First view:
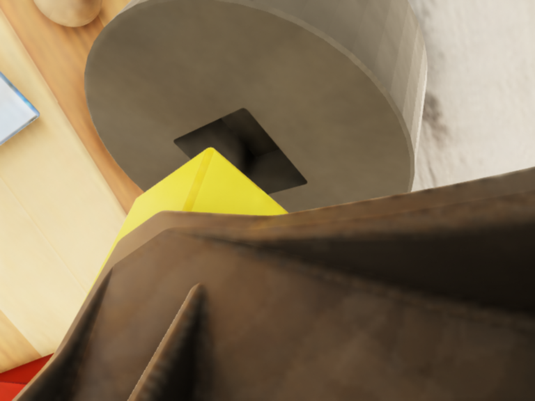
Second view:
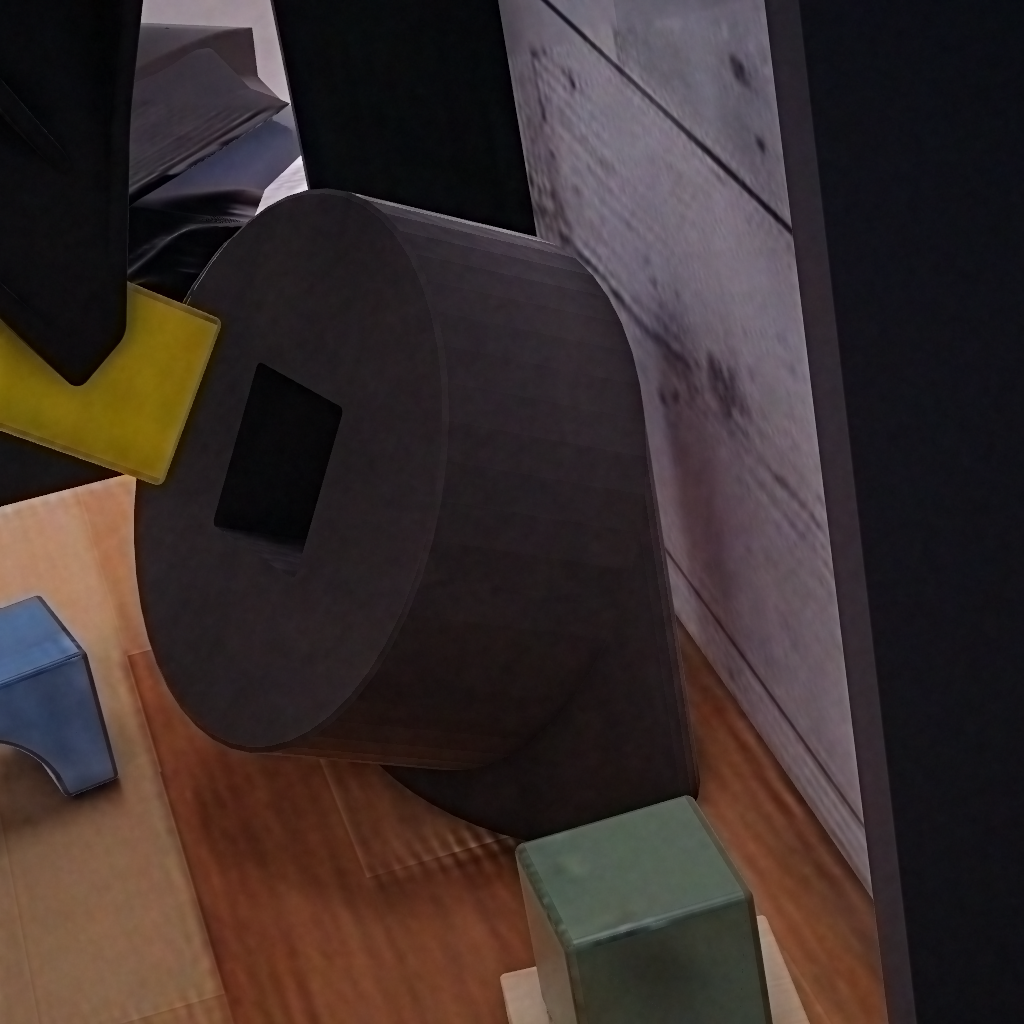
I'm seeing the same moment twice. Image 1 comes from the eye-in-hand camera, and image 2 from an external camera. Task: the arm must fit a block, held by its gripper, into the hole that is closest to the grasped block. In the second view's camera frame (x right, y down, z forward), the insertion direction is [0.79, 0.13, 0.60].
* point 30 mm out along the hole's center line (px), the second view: (125, 443)
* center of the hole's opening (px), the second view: (276, 468)
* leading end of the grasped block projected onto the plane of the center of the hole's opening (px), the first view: (249, 140)
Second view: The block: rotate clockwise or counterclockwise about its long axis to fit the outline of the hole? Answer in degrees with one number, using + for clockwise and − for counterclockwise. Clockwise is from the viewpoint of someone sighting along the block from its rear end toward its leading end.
6
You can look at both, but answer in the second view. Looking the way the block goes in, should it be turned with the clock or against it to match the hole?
With it
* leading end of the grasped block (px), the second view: (151, 389)
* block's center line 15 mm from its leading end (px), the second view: (78, 361)
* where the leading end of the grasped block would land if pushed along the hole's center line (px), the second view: (274, 410)
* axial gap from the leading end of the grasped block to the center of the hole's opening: 24.7 mm
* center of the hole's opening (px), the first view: (239, 161)
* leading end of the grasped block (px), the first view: (216, 208)
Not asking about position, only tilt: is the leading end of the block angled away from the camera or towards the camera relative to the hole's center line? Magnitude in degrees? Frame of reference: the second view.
3 degrees away
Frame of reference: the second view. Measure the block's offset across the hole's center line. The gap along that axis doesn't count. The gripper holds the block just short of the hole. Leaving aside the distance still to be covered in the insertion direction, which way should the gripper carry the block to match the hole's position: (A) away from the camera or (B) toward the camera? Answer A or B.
B
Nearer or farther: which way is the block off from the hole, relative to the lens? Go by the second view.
Farther
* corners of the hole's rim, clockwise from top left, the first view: (171, 140), (244, 106), (309, 183), (235, 203)
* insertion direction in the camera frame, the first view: [0.30, -0.76, 0.58]
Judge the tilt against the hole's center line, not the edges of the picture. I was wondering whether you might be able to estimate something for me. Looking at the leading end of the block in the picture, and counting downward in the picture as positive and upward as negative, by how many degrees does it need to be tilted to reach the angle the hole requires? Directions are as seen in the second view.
-9°
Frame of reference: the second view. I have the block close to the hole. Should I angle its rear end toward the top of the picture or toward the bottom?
Bottom
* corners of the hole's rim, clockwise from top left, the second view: (258, 360), (344, 408), (294, 580), (212, 524)
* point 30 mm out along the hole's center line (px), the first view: (200, 244)
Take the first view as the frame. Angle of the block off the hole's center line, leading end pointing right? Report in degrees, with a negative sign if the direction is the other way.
-6
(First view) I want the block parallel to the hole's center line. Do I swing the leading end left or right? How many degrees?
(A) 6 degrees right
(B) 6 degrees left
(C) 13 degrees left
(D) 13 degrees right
A
